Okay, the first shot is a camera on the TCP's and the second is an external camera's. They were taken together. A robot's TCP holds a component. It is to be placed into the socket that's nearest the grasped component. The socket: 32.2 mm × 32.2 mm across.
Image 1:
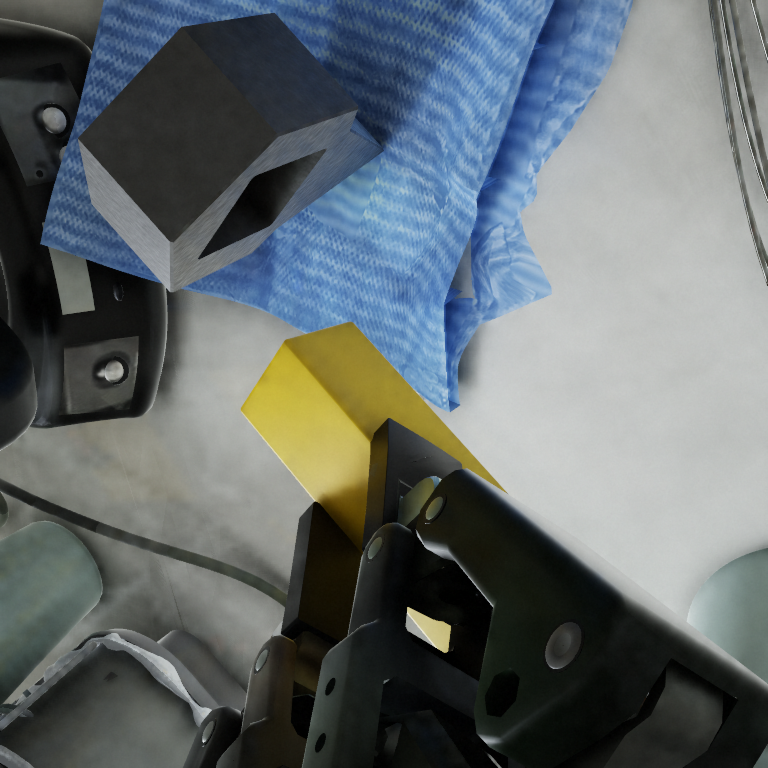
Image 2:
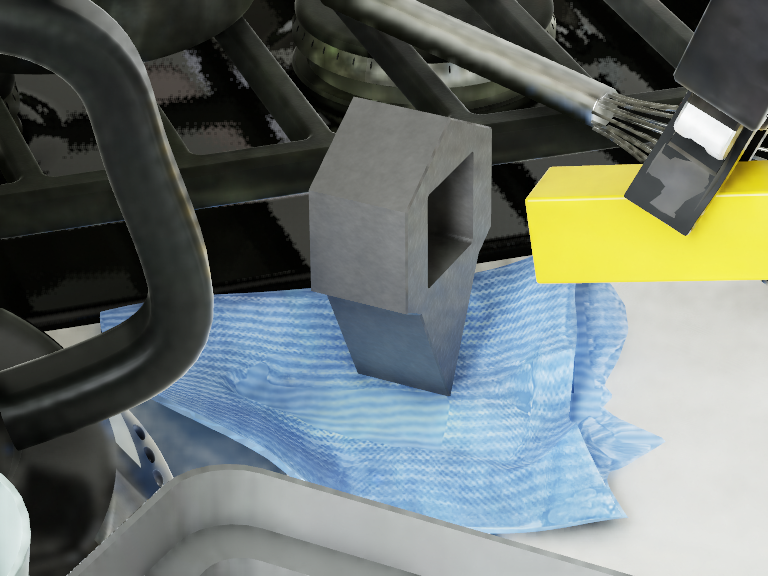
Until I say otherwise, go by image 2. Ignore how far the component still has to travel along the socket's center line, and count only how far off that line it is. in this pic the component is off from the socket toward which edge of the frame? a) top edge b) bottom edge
a

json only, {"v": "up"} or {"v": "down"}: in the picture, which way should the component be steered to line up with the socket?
{"v": "down"}

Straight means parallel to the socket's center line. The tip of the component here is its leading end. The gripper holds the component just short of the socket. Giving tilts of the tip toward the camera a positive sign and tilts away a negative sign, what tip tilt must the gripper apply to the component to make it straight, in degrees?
-2.3°

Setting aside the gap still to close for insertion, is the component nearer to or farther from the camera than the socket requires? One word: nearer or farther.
nearer

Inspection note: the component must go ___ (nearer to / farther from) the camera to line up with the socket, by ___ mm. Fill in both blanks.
Farther from, 20.9 mm

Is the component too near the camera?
Yes

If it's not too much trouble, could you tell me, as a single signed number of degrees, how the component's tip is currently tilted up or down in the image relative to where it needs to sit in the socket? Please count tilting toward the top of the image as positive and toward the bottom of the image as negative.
-13.7°

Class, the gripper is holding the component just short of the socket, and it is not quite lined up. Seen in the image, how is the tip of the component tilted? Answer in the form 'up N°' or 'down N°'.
down 13.7°
